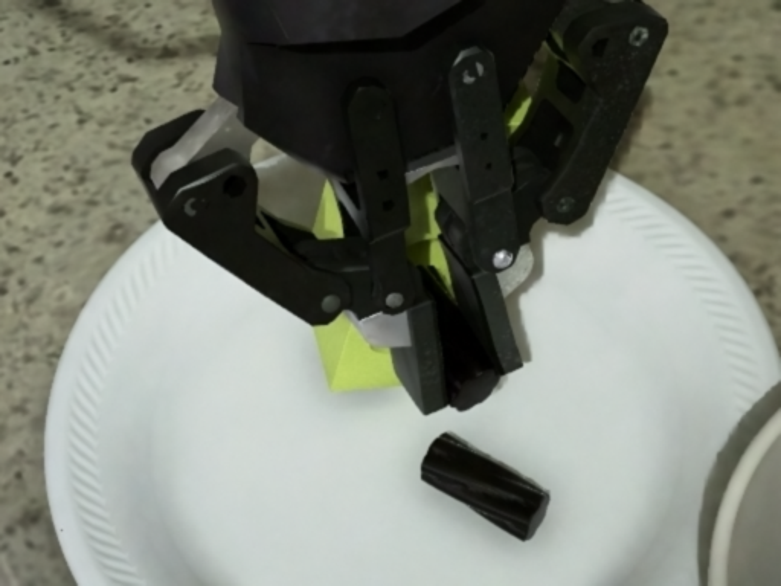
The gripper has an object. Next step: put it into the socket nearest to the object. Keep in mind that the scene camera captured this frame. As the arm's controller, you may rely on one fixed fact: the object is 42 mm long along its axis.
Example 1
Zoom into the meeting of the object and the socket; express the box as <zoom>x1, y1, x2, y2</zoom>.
<zoom>300, 190, 570, 460</zoom>
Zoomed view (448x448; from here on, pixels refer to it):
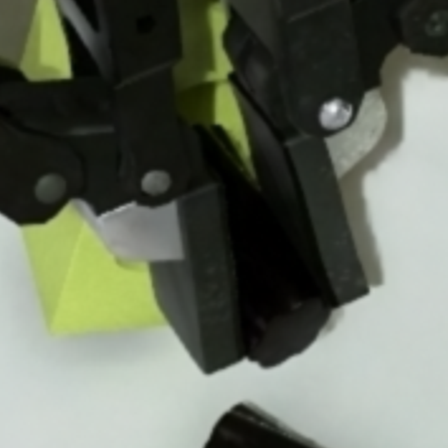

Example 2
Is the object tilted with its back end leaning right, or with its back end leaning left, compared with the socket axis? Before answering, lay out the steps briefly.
Leading end at [182, 152]
30 mm back along its center line: [264, 282]
If it were straight, that would be at [227, 295]
The difference has a component of 38.8 px right
At about 6.13 px/mm, that's 38.8 / 6.13 = 6.3 mm
Its back end leans asin(6.3 / 30) = 12° that way, so its leading end points left
Answer: Right

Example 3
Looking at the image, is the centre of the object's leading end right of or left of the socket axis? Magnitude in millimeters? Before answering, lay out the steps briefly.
Leading end at [182, 152], socket at [205, 115]
Gap along the axis ≈ 5.8 mm
Pushed straight in, it lands at [173, 125]
Its miss has a component of 33.2 px left
Scale that way ≈ 5.87 px/mm
Offset = 33.2 / 5.87 = 5.7 mm
Answer: Left, 5.7 mm

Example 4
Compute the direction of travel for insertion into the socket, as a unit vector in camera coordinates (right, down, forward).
[-0.24, -0.78, 0.58]

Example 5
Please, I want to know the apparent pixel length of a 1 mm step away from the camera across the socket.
3.5
